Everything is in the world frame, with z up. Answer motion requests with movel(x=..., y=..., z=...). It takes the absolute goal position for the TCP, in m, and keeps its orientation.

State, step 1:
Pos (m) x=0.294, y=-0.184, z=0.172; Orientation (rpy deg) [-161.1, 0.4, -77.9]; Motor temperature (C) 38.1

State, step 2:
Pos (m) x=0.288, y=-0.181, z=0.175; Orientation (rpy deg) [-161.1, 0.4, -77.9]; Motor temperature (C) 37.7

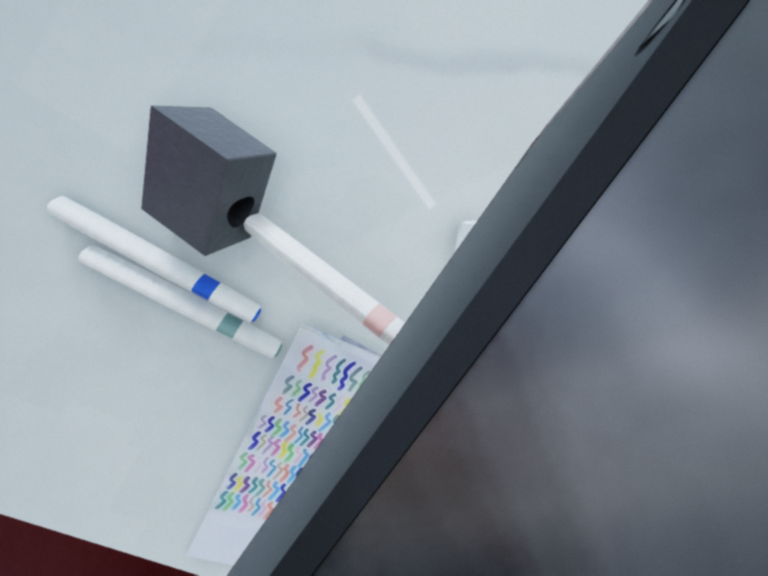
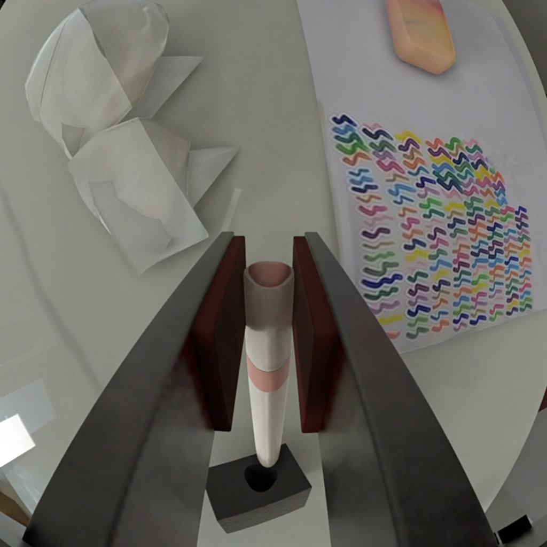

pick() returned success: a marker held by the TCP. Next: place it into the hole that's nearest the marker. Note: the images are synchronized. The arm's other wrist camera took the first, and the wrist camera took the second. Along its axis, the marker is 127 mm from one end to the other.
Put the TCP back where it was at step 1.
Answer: movel(x=0.294, y=-0.184, z=0.172)
